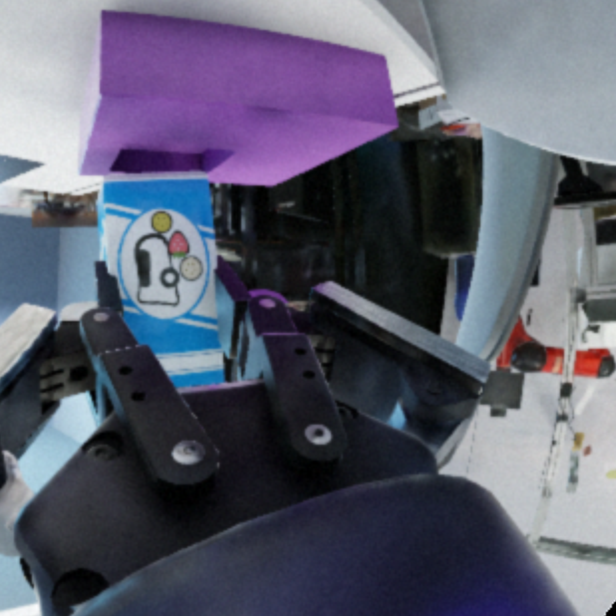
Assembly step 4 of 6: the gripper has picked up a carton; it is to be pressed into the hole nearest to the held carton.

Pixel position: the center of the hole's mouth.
(168, 161)
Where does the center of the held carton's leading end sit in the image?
(147, 184)
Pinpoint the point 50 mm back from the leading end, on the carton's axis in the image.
(157, 314)
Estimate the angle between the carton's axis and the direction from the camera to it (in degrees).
76.9 degrees
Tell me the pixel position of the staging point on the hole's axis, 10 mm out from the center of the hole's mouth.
(169, 187)
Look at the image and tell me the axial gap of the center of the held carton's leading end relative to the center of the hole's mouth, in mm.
8.6 mm
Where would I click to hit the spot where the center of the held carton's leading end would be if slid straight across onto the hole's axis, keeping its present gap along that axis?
(169, 183)
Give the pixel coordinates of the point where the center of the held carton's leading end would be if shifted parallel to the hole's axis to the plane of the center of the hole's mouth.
(147, 163)
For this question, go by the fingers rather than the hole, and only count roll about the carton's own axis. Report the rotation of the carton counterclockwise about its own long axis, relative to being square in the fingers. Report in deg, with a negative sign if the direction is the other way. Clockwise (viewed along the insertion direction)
-1.2
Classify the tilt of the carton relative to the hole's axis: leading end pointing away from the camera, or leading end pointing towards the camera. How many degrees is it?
Away, 0.9 degrees
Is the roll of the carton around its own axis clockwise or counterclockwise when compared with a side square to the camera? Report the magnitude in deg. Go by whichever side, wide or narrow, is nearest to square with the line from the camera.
Clockwise, 10.7 degrees
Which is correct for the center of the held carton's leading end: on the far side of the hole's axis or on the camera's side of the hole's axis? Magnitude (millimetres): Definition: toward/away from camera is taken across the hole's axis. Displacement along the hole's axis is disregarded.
Can't tell exactly from this view: probably between 0.0 mm and 13.0 mm to the far side. A closer look or another angle would help.
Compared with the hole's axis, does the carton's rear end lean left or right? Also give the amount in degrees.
Right, 5.4 degrees
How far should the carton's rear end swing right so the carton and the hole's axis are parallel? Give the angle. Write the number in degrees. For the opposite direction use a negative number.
-5.4
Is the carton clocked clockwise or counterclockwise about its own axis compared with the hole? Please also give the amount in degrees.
Counterclockwise, 2.3 degrees
